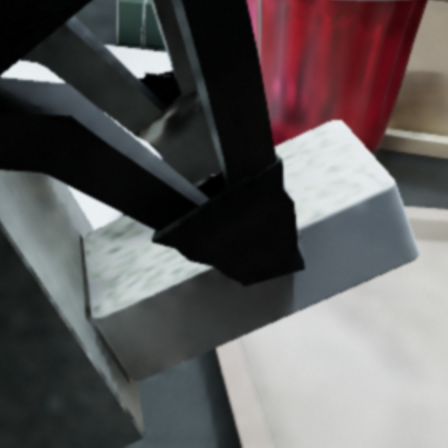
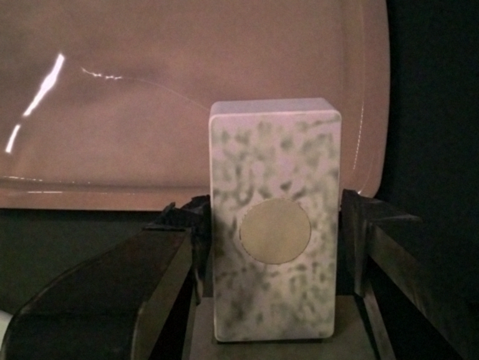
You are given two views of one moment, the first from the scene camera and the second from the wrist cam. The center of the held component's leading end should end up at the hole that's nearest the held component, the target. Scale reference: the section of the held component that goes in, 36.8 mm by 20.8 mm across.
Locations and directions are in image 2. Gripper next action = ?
It's lined up and straight, so push it straight in.
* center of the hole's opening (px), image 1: (103, 304)
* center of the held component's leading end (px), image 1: (105, 306)
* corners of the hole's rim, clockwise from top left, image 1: (79, 232), (117, 293), (130, 385), (85, 318)
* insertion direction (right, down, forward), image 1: [-0.89, 0.44, 0.12]
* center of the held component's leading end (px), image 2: (271, 321)
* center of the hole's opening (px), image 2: (270, 322)
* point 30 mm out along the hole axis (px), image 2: (270, 239)
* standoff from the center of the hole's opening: 0 mm
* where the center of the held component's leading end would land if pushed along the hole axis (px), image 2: (271, 322)
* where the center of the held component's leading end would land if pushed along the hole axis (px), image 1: (104, 306)
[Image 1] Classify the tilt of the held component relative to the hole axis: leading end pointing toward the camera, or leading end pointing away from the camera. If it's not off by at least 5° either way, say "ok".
ok
